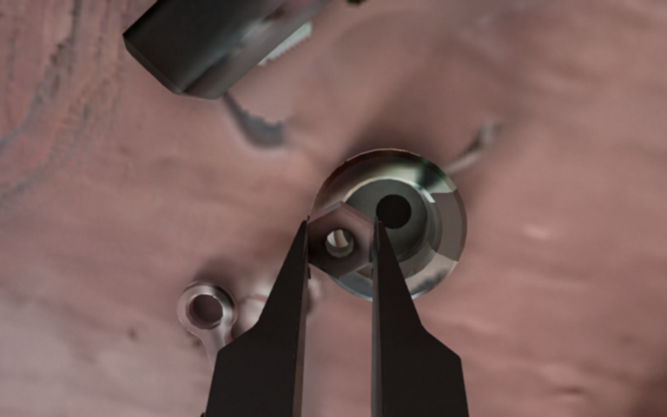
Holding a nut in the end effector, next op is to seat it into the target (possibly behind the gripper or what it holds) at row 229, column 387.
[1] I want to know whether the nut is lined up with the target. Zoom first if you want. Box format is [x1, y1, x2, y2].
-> [230, 0, 600, 370]
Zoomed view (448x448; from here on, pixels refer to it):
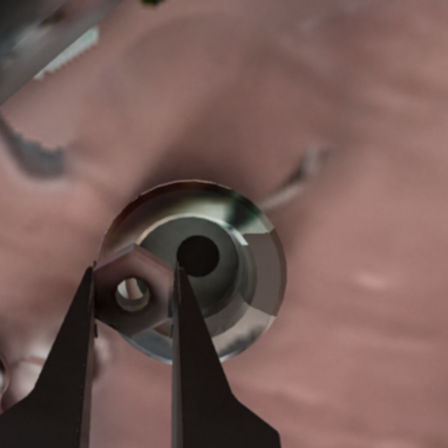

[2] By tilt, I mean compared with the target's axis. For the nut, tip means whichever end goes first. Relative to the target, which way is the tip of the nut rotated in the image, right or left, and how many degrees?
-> Left, 5 degrees

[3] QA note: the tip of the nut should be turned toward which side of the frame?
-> Right

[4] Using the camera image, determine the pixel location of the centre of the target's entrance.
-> [190, 278]

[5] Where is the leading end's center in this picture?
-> [132, 283]

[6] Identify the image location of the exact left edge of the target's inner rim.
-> [126, 276]

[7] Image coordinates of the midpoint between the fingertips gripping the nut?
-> [133, 262]

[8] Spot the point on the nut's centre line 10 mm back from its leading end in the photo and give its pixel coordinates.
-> [132, 296]

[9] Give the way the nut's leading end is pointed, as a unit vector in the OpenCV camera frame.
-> [0.02, -0.16, 0.99]

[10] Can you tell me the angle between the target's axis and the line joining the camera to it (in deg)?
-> 12°

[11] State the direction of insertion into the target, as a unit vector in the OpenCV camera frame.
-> [0.10, -0.17, 0.98]

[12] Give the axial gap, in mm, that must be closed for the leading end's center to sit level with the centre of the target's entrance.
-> Can't tell exactly when looking along the axis: roughly 2 to 14 mm. A look from the side would help.

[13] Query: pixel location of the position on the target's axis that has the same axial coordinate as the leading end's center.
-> [191, 284]

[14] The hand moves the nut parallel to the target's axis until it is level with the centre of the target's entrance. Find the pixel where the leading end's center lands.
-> [135, 277]

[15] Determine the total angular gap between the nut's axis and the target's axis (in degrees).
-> 5°
